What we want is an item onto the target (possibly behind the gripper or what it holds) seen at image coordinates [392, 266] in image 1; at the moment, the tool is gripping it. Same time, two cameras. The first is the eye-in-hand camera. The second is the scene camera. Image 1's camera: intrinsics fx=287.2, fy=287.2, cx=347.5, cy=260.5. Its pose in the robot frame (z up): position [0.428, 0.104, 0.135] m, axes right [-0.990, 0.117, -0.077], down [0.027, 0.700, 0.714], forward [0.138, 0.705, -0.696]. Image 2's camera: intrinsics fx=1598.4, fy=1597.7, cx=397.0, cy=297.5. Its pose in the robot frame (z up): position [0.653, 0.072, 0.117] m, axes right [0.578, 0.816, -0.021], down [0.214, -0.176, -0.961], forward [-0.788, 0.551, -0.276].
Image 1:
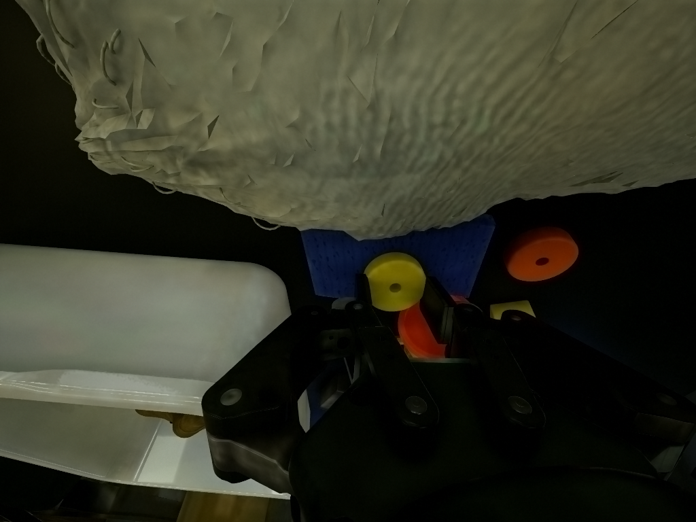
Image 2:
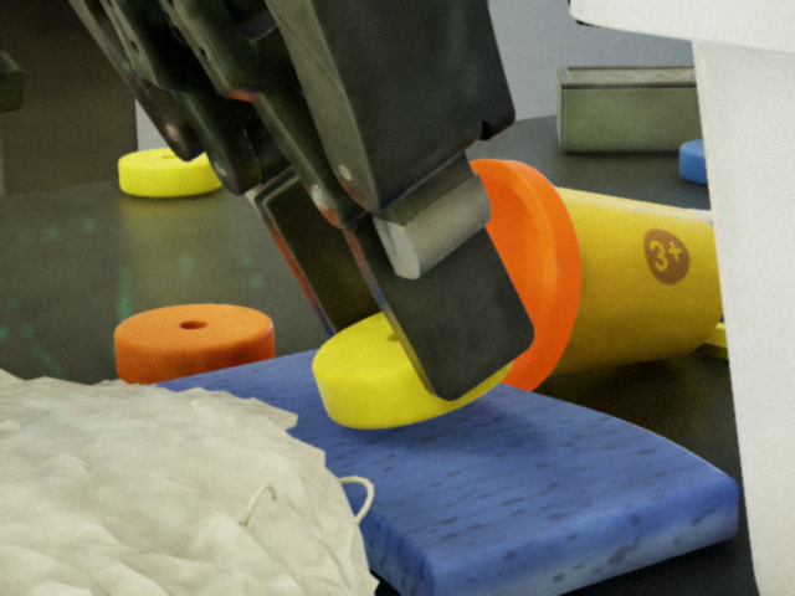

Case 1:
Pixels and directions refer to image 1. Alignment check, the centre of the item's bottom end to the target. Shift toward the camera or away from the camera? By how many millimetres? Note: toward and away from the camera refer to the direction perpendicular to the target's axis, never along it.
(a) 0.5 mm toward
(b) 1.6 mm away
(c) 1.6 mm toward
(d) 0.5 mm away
c

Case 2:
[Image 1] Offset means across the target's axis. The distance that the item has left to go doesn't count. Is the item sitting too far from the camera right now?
Yes

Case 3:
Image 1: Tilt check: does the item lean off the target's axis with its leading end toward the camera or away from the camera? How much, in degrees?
Away, 13.8°

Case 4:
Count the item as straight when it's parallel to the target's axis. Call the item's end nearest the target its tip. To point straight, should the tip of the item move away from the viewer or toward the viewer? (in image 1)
toward

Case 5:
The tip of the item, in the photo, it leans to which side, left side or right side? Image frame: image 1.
left

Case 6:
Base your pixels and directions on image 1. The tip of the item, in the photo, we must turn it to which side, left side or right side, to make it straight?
right
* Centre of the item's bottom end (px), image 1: [392, 277]
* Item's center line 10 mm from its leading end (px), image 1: [395, 287]
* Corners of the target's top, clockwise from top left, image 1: [294, 228], [498, 219], [473, 298], [317, 300]
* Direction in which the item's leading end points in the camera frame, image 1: [-0.02, -0.52, 0.86]
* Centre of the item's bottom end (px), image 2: [421, 386]
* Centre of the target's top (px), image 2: [414, 424]
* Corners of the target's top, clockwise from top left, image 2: [124, 387], [393, 326], [756, 469], [447, 574]
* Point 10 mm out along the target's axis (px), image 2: [413, 374]
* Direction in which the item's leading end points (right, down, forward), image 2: [0.29, 0.91, 0.30]
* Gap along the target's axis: 7.3 mm
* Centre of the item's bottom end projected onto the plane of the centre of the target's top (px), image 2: [421, 422]
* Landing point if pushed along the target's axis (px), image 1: [392, 268]

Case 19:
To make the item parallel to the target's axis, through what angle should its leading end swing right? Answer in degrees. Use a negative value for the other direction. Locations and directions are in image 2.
-15.6

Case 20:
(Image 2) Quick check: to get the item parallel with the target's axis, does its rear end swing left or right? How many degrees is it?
Right, 15.6°
